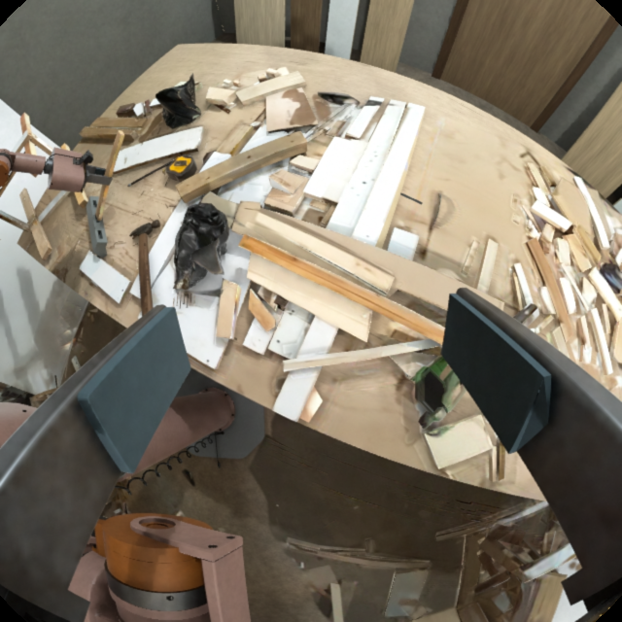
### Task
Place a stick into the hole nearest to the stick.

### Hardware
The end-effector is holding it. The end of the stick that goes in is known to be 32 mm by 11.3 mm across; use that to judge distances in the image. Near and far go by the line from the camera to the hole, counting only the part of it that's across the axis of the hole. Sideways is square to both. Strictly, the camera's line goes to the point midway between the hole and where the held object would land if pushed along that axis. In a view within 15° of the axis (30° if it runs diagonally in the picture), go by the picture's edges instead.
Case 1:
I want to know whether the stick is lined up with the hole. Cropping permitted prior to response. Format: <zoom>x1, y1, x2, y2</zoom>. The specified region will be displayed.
<zoom>50, 160, 150, 260</zoom>
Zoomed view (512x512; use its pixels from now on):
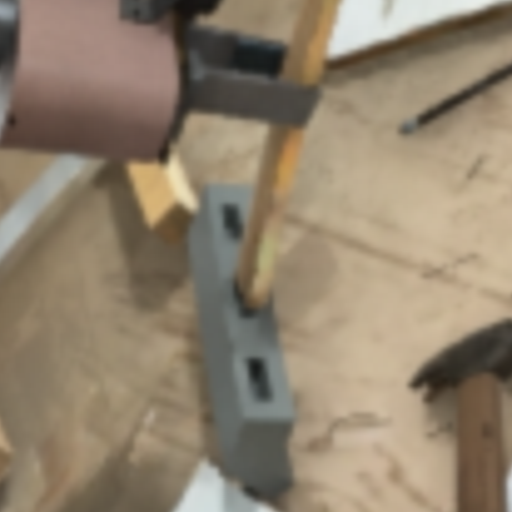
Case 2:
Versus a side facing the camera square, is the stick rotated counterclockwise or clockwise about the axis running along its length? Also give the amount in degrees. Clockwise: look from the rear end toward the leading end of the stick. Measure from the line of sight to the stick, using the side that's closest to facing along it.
Unclear from this view: somewhere between 4 degrees clockwise and 26 degrees counterclockwise. A closer look or another angle would help.
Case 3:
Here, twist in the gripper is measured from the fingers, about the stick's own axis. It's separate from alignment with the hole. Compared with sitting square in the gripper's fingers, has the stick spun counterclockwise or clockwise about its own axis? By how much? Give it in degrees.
Can't tell exactly from this view: probably between 16 degrees clockwise and 15 degrees counterclockwise. I'd look again from closer, or from another side.
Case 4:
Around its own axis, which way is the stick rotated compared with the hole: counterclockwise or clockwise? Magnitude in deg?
Unclear from this view: somewhere between 7 degrees clockwise and 24 degrees counterclockwise. A closer look or another angle would help.
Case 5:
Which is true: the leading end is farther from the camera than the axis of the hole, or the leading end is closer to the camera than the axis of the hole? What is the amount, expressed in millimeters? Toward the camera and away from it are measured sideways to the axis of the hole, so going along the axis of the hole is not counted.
Can't tell exactly from this view: somewhere between 9.0 mm closer and 8.0 mm farther. I'd look again from closer, or from another side.
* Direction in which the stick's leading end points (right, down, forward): [-0.59, 0.58, 0.57]
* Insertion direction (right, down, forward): [-0.70, 0.51, 0.49]
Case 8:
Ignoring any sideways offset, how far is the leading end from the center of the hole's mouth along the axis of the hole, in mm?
Hard to tell from this far: about 0 to 33 mm. A closer look would settle it.
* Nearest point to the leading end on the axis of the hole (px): [247, 290]
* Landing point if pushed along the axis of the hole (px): [247, 298]
